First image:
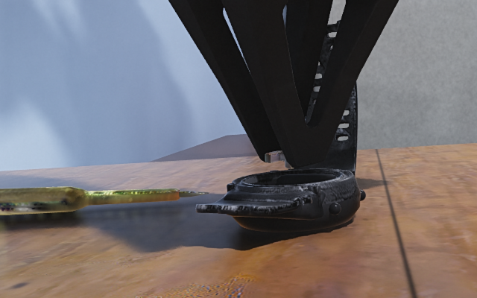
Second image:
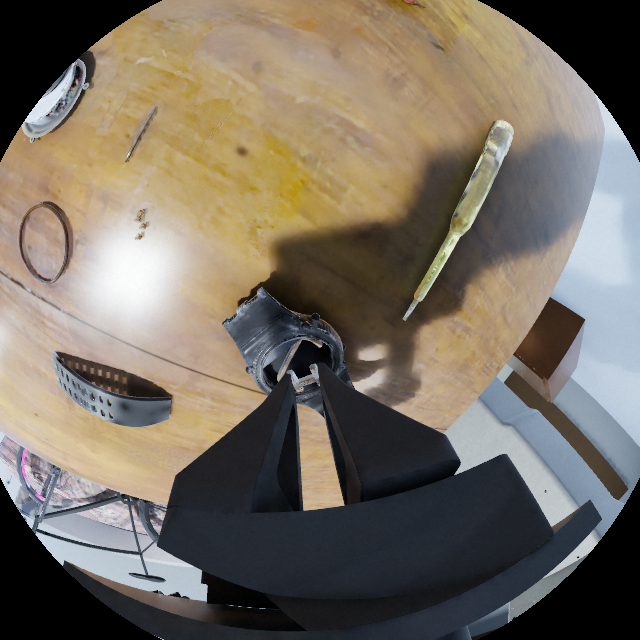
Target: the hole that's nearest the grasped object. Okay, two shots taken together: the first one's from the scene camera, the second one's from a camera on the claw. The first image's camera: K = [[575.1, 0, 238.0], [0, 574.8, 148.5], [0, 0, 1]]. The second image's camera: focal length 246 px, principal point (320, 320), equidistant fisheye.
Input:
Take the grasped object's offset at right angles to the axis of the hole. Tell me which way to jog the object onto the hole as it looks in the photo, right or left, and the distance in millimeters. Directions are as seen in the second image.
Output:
Left, 1.7 millimeters
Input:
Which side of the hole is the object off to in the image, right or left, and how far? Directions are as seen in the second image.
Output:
Right, 1.7 mm
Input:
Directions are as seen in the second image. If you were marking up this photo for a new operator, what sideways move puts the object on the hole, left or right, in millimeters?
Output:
Left, 1.7 mm
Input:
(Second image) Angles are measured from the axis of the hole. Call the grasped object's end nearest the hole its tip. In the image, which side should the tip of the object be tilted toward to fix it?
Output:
Left
